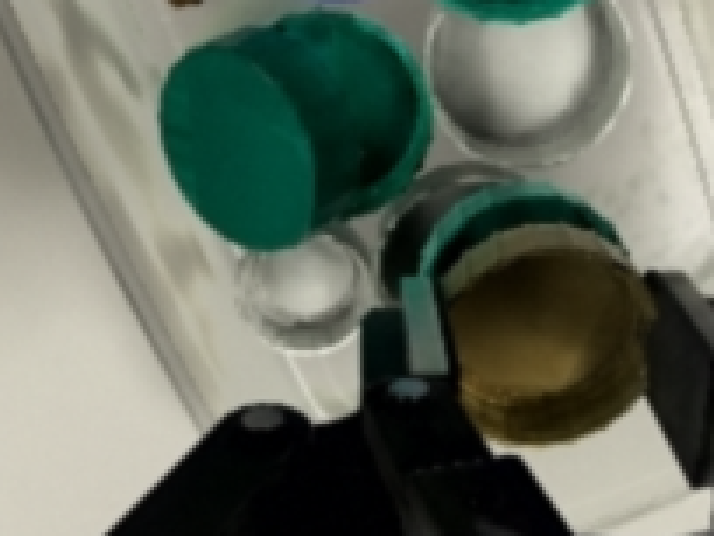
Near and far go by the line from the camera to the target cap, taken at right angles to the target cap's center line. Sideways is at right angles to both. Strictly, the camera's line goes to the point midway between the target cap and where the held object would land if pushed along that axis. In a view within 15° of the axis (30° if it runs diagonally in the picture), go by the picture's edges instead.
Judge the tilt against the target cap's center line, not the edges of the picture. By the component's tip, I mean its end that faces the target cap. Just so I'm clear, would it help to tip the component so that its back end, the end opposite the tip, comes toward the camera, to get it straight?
Yes
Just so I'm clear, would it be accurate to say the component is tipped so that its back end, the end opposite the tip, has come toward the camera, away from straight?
No
